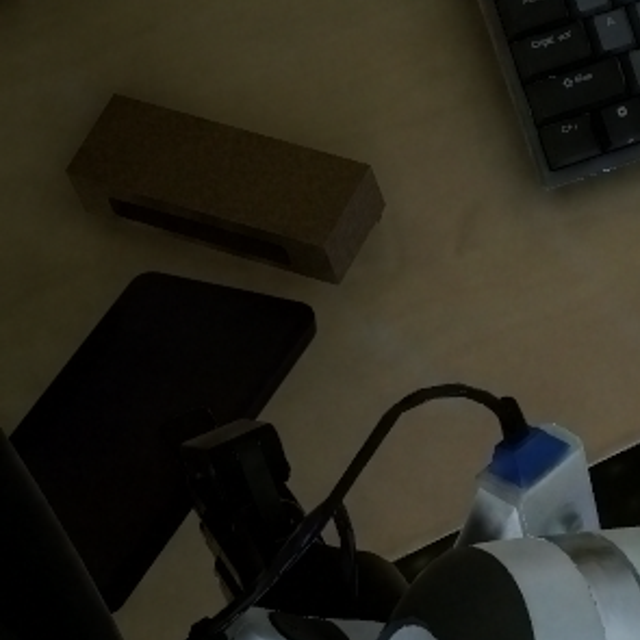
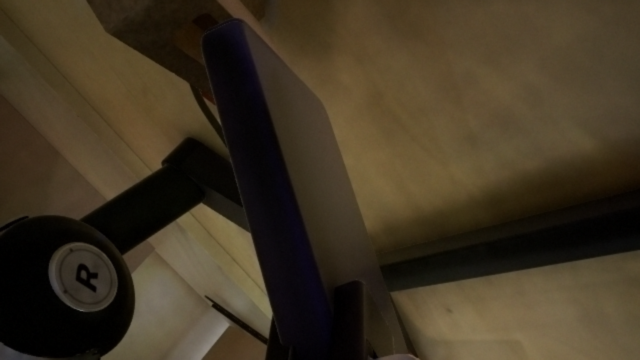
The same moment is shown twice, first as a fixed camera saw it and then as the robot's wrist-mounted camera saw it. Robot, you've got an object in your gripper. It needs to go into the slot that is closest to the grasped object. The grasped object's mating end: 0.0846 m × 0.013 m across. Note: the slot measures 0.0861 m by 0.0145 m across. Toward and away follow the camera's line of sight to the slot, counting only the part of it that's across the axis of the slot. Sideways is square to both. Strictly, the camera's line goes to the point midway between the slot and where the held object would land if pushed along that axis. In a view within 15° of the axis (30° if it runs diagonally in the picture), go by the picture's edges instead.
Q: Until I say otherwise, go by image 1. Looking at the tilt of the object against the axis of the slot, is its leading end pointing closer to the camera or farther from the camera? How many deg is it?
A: 15 degrees farther

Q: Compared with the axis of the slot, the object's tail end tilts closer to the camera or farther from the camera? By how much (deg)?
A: 15 degrees closer

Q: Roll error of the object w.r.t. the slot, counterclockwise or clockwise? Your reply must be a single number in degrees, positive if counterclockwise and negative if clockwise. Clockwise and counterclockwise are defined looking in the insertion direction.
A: 1

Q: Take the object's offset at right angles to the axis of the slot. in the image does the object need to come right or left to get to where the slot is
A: left

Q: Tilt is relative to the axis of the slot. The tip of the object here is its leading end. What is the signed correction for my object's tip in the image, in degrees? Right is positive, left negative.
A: -5°

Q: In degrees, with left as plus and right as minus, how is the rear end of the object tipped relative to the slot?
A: +5°
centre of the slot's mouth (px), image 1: (198, 230)
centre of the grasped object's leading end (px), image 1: (231, 294)
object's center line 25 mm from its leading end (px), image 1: (203, 332)
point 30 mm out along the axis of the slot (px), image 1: (164, 287)
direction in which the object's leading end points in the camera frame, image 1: [0.38, -0.60, 0.70]
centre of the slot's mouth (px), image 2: (239, 68)
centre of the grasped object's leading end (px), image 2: (270, 68)
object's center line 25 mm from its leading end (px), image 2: (292, 138)
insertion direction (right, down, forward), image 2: [-0.55, -0.80, 0.23]
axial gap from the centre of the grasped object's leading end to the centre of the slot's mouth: 18.0 mm
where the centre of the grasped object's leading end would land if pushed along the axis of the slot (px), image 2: (241, 26)
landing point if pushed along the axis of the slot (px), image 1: (252, 260)
